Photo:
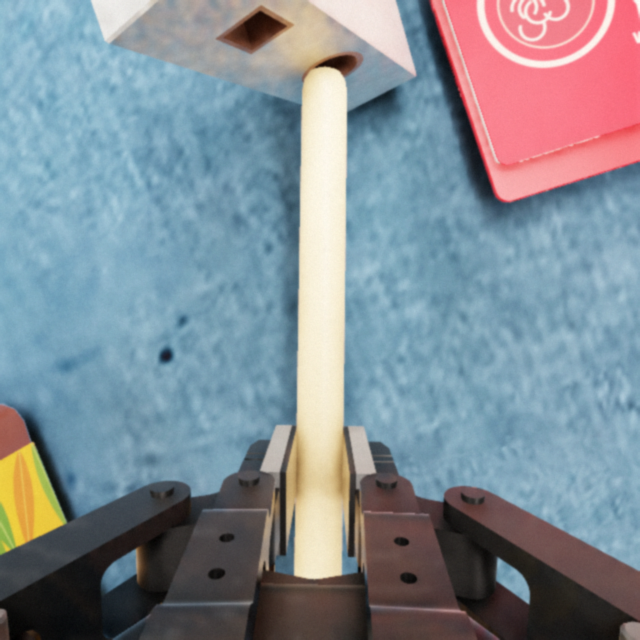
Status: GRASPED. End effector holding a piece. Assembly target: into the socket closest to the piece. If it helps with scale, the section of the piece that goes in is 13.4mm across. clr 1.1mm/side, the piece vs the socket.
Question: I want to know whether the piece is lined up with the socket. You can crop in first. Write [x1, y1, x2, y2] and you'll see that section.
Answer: [250, 0, 470, 220]
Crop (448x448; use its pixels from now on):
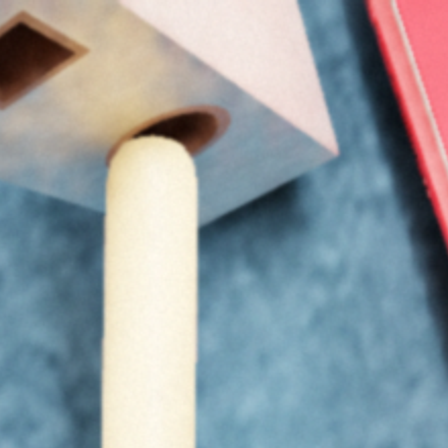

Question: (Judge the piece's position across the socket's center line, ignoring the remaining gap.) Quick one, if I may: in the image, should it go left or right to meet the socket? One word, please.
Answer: right

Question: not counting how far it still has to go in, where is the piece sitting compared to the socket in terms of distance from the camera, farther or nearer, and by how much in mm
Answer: nearer, 4 mm

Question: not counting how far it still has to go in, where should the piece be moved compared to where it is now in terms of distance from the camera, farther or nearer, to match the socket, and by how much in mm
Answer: farther, 4 mm

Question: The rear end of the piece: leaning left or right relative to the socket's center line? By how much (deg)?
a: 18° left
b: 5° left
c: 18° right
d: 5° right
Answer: a

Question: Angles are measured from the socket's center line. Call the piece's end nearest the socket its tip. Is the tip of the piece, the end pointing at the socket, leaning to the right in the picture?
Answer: Yes
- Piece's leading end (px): (152, 141)
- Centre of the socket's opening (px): (168, 142)
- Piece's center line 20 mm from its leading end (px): (150, 286)
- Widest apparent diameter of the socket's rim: 108 px
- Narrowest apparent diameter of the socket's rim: 43 px
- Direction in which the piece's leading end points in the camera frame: [0.01, -0.99, -0.11]
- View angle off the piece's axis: 68°
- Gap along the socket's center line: 1 mm
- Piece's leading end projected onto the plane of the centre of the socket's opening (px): (150, 136)
